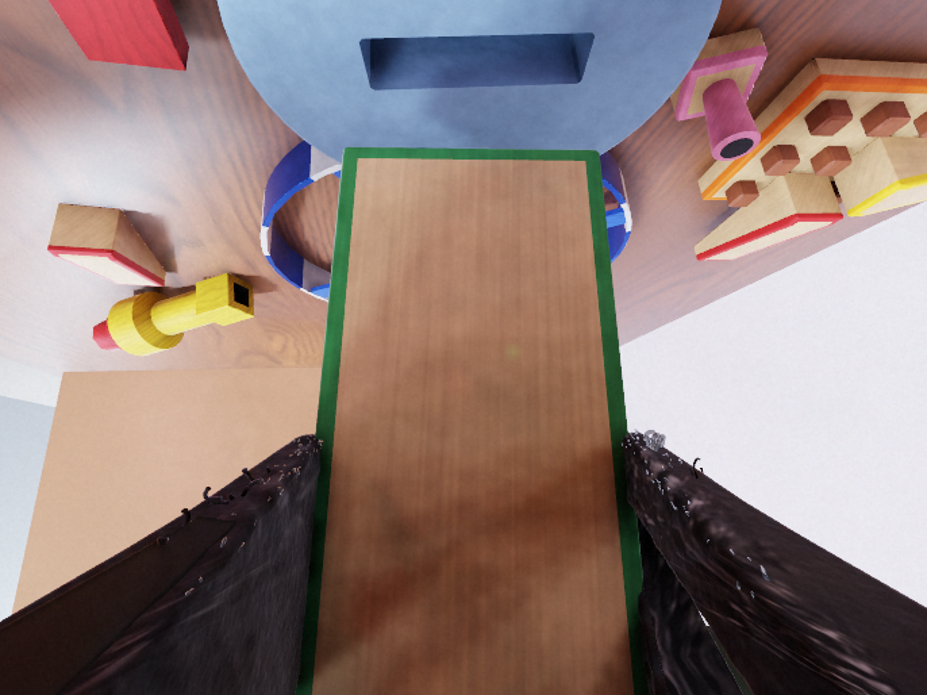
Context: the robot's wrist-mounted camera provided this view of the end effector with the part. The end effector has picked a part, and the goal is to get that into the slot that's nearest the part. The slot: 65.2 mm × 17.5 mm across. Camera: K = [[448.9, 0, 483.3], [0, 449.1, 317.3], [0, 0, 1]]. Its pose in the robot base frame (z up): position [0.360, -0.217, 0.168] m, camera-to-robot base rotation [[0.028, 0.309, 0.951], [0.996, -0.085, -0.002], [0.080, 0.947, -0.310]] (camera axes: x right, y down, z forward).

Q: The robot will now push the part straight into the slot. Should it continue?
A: Not yet. Swing the part's rear end 4 degrees right, pivoting on its leading end. Shift the part 4.2 mm right and 1.8 mm away from the camera. Then push it straight in.
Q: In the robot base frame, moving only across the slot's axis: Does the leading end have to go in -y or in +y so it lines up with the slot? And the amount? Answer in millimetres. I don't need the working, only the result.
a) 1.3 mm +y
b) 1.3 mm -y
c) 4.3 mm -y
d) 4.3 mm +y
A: d
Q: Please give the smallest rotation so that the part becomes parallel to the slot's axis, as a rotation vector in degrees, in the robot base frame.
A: [-4, -1, 0]
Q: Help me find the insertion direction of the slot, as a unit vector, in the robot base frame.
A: [0.00, 0.00, -1.00]
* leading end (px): (472, 165)
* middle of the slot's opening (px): (478, 62)
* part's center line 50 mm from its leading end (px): (472, 351)
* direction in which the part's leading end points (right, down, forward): [-0.01, -0.95, 0.30]
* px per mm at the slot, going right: 3.4
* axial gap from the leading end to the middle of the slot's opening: 36.3 mm
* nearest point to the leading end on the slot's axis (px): (488, 168)
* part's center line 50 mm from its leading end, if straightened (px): (488, 350)
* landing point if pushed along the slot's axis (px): (463, 59)
